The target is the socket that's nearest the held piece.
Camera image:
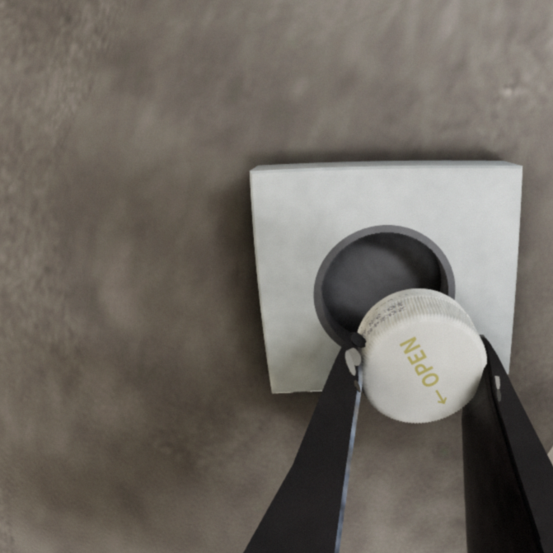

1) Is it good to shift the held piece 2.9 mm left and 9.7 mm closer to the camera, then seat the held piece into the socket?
Not yet. Swing the held piece's tail end 2 degrees closer to the camera, pivoting on its leading end. Then make that move, and slide it straight in.
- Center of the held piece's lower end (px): [414, 342]
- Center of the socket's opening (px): [385, 295]
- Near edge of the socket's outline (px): [364, 236]
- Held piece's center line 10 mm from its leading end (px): [421, 362]
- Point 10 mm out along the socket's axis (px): [390, 309]
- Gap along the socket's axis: 12.7 mm
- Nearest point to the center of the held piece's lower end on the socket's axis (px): [391, 313]
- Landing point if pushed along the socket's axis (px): [406, 322]
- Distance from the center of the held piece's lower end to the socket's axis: 10.2 mm
